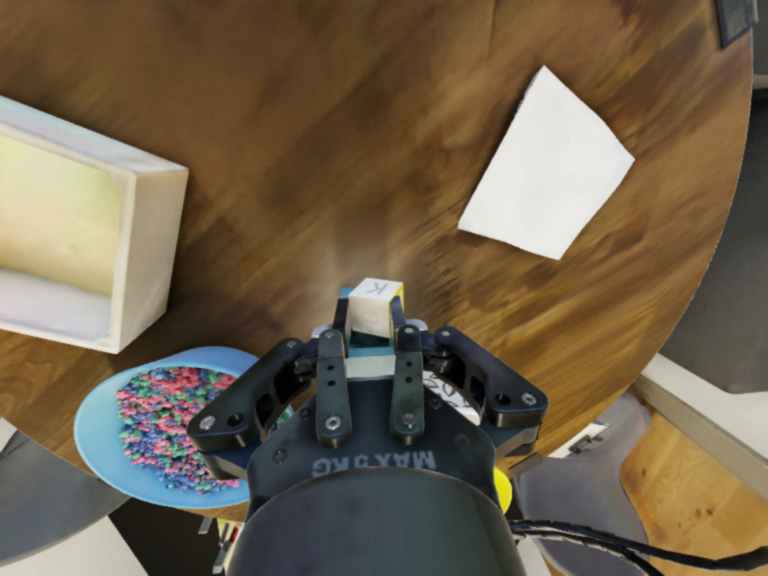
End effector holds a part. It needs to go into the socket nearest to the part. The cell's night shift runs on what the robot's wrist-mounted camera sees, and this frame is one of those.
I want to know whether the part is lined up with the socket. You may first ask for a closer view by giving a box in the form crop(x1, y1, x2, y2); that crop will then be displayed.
crop(320, 270, 420, 370)
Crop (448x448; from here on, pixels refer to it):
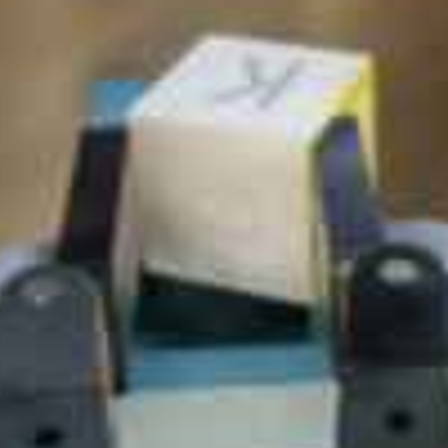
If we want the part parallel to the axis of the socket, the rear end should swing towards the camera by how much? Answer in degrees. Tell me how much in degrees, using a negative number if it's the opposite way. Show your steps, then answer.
Leading end at (263, 240)
20 mm back along its center line: (256, 134)
If it were straight, that would be at (267, 130)
The difference has a component of 3.4 px closer to the camera
At about 2.8 px/mm, that's 3.4 / 2.8 = 1.2 mm
Its rear end leans asin(1.2 / 20) = 3° that way, so its leading end points farther from the camera
Answer: -3
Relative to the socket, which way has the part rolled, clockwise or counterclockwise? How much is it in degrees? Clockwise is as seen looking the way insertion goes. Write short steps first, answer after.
Across its leading end, its midline runs from (182, 225) to (348, 257)
Matched to the socket, that would run from (173, 250) to (352, 231)
So it's rolled about 29° clockwise
Answer: clockwise, 29°
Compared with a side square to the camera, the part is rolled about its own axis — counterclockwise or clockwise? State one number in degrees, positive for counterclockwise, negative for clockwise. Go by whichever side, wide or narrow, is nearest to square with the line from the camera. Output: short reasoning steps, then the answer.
Across its leading end, its midline runs from (182, 225) to (348, 257)
Square to the camera, that would run from (173, 247) to (353, 234)
So it's rolled about 25° clockwise
Answer: -25
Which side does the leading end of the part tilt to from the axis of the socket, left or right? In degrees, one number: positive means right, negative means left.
5
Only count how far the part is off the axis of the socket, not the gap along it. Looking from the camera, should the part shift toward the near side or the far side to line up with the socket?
Near side
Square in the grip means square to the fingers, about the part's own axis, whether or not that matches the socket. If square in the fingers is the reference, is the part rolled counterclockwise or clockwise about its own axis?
clockwise
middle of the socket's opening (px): (230, 291)
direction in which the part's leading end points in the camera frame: [0.05, 0.89, 0.46]
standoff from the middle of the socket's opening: 3.9 mm
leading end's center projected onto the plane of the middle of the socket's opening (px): (263, 261)
